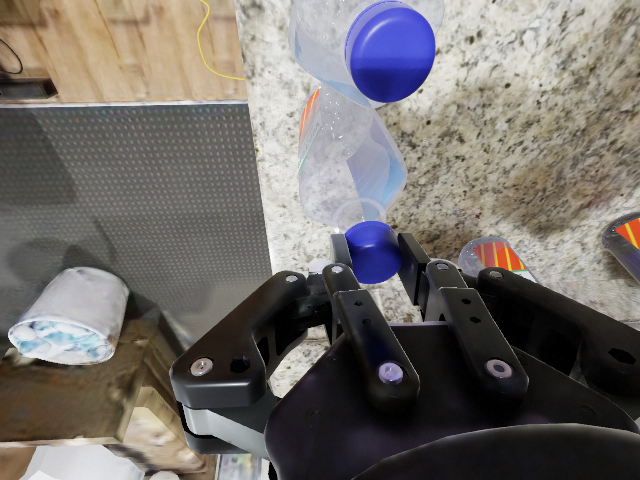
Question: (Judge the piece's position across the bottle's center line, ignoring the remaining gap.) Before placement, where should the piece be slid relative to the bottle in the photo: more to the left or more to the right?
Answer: It should be slid more to the left.

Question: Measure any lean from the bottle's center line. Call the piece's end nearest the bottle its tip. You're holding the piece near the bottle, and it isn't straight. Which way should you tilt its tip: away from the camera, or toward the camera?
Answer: toward

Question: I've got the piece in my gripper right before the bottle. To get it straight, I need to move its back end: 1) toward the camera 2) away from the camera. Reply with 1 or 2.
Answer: 2

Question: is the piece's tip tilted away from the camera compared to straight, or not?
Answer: yes
